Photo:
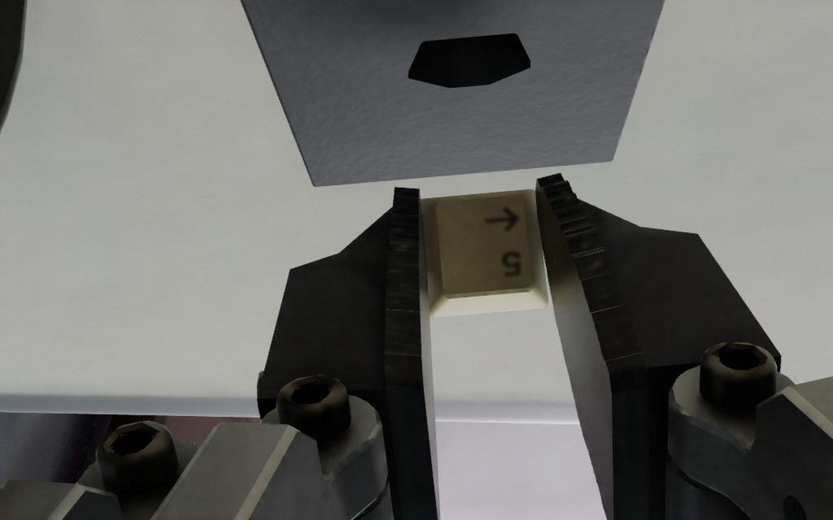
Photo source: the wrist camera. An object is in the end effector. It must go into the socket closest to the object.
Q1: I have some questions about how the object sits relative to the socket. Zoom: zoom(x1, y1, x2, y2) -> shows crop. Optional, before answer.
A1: zoom(210, 0, 610, 400)
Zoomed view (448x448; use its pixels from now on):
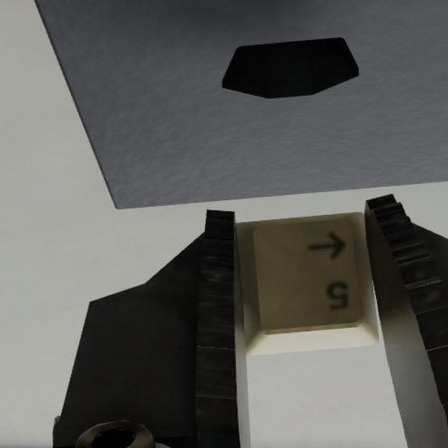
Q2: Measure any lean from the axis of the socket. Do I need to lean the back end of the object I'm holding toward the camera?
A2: Yes.
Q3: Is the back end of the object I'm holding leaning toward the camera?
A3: No.
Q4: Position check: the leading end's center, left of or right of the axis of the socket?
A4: left
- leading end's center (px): (298,213)
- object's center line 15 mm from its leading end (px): (309,329)
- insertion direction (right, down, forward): [-0.07, -0.94, 0.32]
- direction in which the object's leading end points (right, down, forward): [-0.08, -0.96, 0.27]
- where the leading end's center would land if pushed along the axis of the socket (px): (284,68)
